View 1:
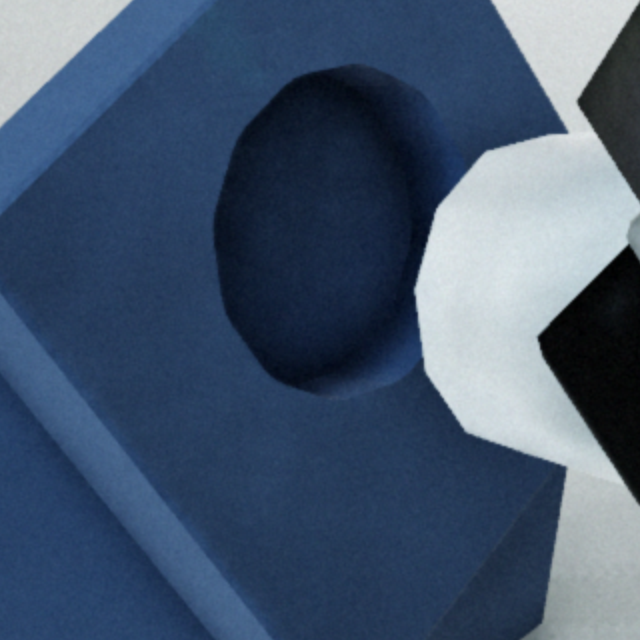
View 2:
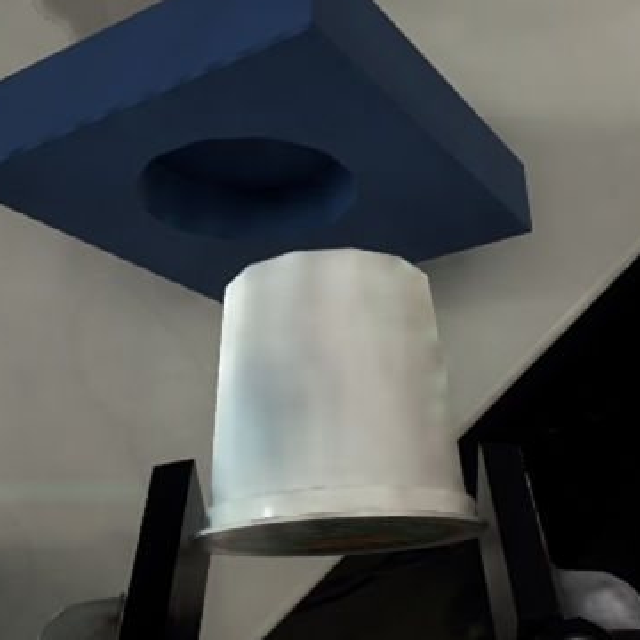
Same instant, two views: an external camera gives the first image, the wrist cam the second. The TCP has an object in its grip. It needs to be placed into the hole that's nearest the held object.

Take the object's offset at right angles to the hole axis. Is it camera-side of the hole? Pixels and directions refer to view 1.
No.
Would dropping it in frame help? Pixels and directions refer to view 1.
No
